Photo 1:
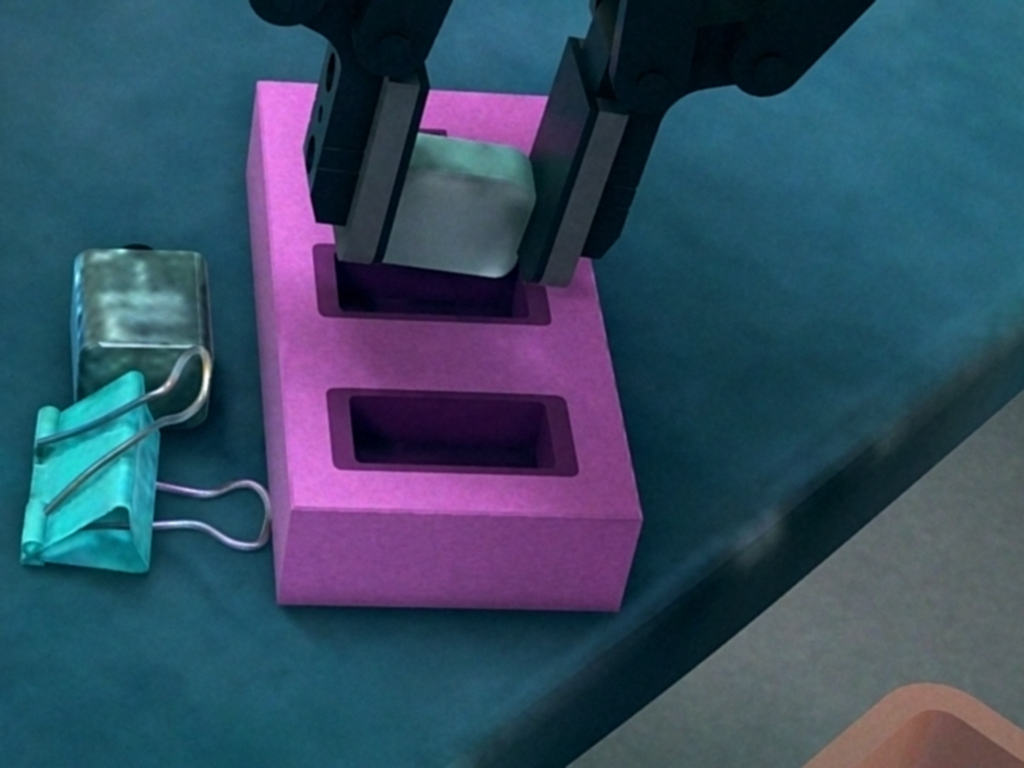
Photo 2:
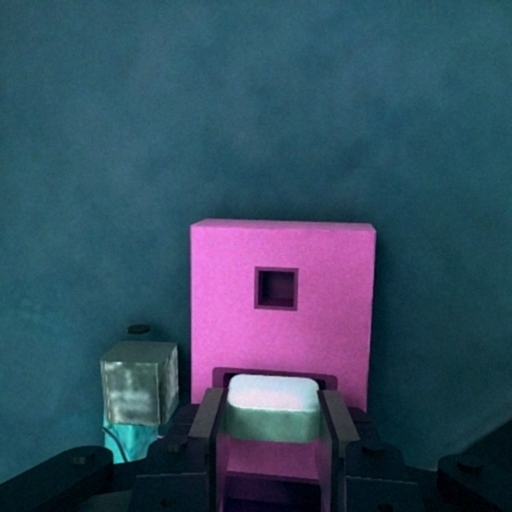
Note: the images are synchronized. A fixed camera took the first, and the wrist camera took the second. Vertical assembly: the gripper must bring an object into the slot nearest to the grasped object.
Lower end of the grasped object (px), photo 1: (433, 251)
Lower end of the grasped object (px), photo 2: (273, 390)
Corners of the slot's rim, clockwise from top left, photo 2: (223, 372), (326, 379), (324, 425), (223, 417)
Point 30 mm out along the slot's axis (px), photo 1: (455, 147)
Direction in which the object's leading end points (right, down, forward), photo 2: [0.04, -0.17, 0.98]
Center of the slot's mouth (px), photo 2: (273, 398)
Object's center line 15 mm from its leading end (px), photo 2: (272, 413)
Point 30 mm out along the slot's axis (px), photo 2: (261, 448)
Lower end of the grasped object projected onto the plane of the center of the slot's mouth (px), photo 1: (430, 267)
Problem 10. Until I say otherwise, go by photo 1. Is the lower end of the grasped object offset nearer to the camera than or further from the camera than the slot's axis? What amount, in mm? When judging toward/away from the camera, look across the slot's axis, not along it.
4.4 mm further
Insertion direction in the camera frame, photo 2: [0.14, -0.17, 0.98]
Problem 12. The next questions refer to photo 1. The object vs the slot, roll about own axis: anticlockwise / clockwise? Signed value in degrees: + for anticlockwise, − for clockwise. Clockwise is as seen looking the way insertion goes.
-1
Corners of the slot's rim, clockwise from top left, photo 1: (333, 250), (520, 258), (530, 318), (339, 310)
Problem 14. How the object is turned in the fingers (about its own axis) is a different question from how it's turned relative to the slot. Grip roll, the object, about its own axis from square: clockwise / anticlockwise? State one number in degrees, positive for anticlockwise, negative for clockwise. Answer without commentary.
-2
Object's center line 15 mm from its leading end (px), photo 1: (454, 184)
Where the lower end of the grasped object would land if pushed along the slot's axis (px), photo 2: (274, 385)
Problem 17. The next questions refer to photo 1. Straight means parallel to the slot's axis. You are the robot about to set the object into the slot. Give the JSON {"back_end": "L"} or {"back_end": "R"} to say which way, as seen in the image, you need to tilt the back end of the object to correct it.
{"back_end": "L"}
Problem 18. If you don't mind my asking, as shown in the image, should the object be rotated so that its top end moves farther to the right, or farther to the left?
Its top end should move 5° farther to the left.
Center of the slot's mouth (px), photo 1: (431, 284)
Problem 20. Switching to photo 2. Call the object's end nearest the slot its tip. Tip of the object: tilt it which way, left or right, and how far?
5° to the right
